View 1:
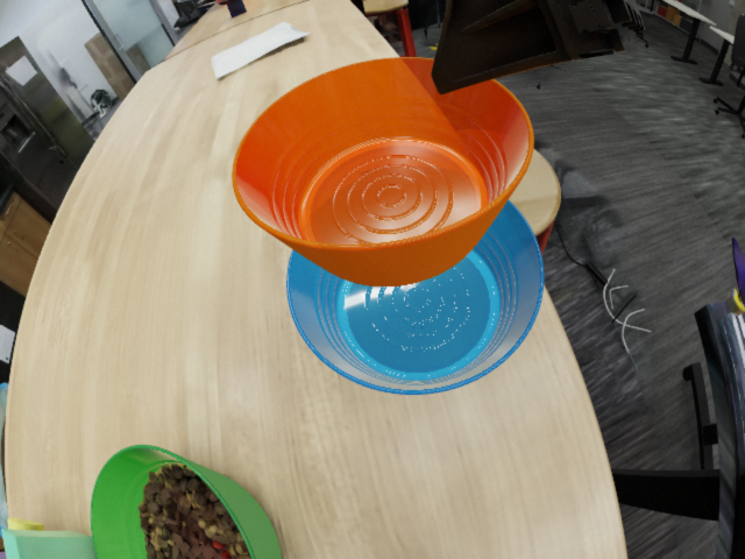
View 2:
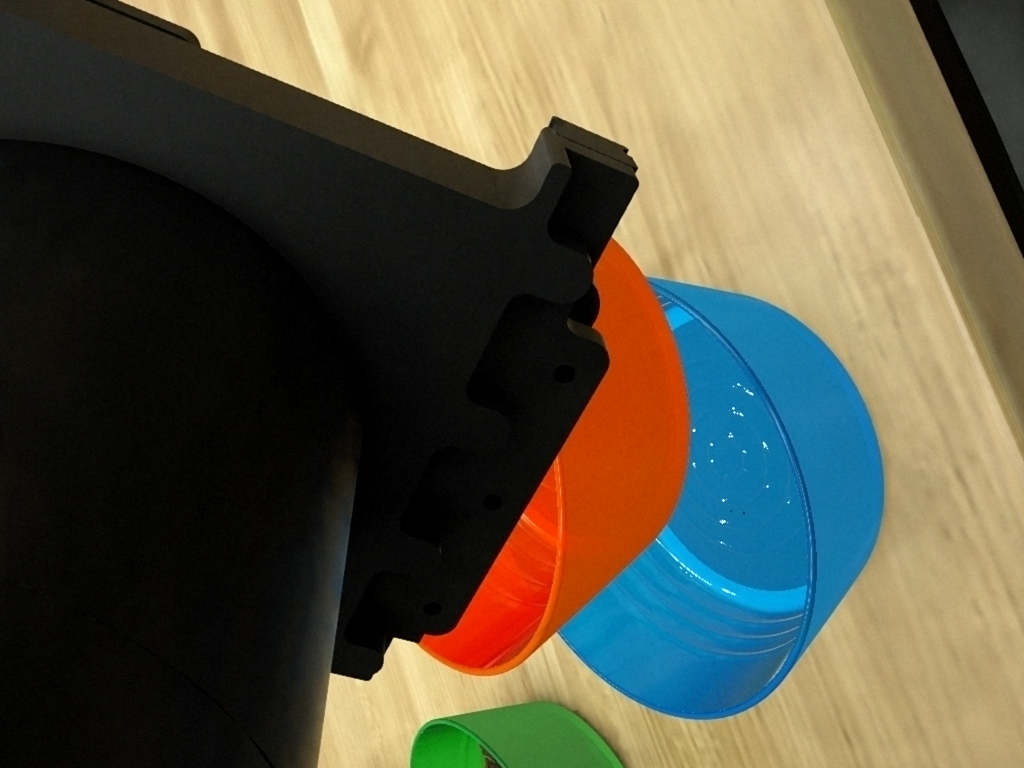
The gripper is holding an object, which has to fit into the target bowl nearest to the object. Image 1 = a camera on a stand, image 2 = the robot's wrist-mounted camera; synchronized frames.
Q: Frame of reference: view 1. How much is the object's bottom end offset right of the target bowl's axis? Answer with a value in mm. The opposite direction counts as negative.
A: -5.8

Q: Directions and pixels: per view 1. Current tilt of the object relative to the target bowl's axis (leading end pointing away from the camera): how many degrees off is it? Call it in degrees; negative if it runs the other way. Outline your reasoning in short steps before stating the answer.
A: If it were straight, the object would be seen about 42° from end-on
It's seen about 42° from end-on
Its tail end leans 42 - 42 = 0°
Answer: 0

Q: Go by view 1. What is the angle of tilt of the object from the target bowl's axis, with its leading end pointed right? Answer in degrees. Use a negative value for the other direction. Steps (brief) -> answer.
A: Leading end at (391, 200)
30 mm back along its center line: (382, 154)
If it were straight, that would be at (383, 154)
The difference has a component of 0.6 px left
At about 2.37 px/mm, that's 0.6 / 2.37 = 0.3 mm
Its tail end leans asin(0.3 / 30) = 1° that way, so its leading end points right
Answer: 1

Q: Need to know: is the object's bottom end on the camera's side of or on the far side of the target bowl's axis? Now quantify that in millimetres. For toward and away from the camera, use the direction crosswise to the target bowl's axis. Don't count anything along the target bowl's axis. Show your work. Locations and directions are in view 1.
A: View 1: leading end at (391, 200), target bowl at (413, 257)
View 2: leading end at (559, 387), target bowl at (616, 497)
Let g be the gap along the axis, d the offset away from view 1's camera, and s the offset to the right in view 1
s ≈ -5.8 mm
In view 1 it looks 29.3 mm out along the axis: 0.53 g + 0.85 d + 0.03 s = 29.3
In view 2 it looks 3.4 mm out along the axis: 0.78 g - 0.11 d - 0.61 s = 3.4
Solving: g = 4.3 mm, d = 32.0 mm
Answer: Far side, 32.0 mm

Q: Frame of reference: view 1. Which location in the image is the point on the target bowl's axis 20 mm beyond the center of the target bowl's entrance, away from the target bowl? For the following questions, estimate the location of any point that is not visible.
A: (410, 231)

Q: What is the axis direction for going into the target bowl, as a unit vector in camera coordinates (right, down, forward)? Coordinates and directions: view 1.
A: [0.16, 0.47, 0.87]

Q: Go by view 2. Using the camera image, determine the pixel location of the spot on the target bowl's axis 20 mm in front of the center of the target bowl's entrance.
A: (558, 519)

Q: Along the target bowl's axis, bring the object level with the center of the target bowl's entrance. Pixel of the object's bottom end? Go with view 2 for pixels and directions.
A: (572, 383)

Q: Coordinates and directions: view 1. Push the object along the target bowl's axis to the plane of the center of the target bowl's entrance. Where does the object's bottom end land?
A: (392, 206)
